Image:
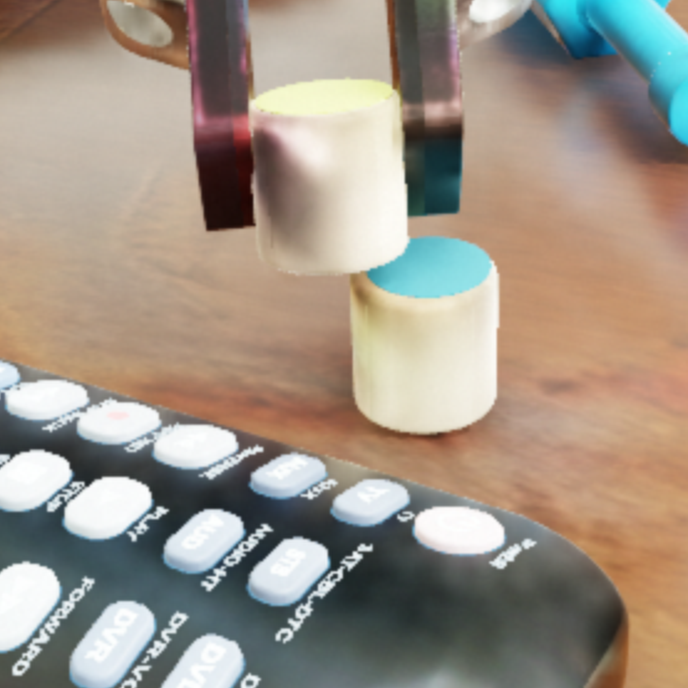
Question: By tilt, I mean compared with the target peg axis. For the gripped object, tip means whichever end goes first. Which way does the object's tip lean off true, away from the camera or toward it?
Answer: Toward
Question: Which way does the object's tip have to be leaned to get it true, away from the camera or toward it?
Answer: Away
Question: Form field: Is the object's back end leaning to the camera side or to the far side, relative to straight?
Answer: The back end leans 8.1° to the far side.
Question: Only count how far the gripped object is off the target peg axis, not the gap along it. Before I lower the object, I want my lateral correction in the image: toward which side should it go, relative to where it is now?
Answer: The right.
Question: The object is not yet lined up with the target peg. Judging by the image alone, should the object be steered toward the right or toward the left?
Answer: Toward the right
